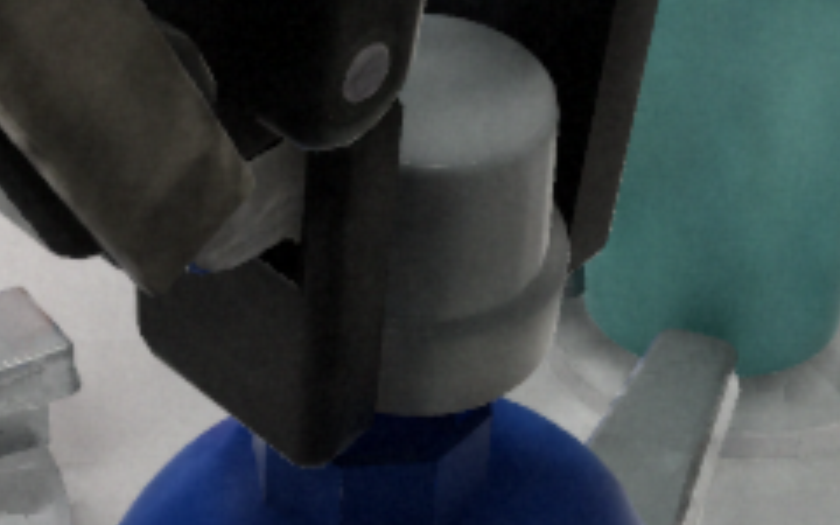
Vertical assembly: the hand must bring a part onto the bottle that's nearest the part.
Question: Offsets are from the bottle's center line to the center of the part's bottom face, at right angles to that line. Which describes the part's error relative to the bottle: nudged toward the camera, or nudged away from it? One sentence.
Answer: It's nudged away from the camera.

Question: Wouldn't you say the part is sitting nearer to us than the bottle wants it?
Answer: No

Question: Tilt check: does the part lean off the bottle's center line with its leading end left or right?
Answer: left

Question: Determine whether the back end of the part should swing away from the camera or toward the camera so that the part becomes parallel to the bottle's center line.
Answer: away

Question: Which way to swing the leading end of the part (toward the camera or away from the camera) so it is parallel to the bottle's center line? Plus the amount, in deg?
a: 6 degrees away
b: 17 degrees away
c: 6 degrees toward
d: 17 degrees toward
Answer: c
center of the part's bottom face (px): (403, 309)
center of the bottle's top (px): (371, 391)
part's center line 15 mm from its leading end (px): (422, 172)
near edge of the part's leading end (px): (397, 418)
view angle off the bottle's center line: 51 degrees
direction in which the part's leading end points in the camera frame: [-0.01, 0.68, 0.73]
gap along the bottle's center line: 3.9 mm
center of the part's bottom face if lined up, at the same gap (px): (373, 354)
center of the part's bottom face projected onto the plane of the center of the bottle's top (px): (401, 346)
